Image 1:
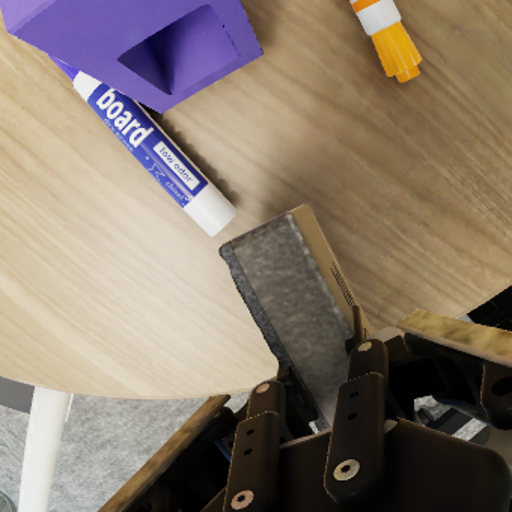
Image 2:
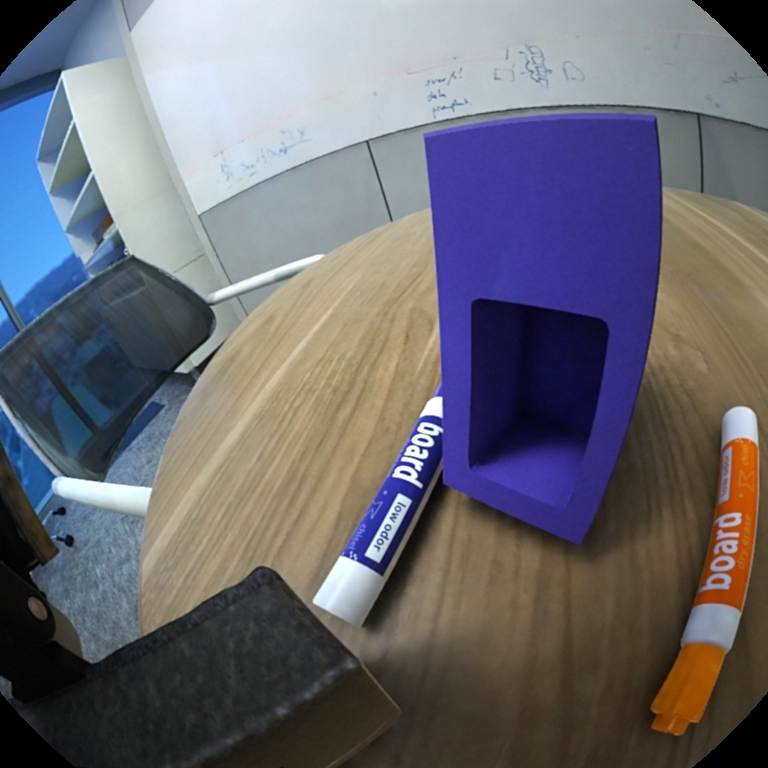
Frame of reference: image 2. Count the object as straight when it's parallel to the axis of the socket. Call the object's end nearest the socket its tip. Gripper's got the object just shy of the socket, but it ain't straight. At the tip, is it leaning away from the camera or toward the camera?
Toward
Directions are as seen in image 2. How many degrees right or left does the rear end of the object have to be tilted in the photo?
2.4° right.
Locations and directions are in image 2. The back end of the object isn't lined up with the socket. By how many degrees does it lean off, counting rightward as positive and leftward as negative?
-2.4°
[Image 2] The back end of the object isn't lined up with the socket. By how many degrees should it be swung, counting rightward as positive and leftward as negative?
+2.4°
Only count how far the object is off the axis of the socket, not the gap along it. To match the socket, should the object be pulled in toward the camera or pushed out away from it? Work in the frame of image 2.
Pulled in
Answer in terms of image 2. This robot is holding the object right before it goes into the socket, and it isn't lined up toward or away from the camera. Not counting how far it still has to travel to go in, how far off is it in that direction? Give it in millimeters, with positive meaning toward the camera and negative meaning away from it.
-34.0 mm
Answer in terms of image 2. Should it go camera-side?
Yes.
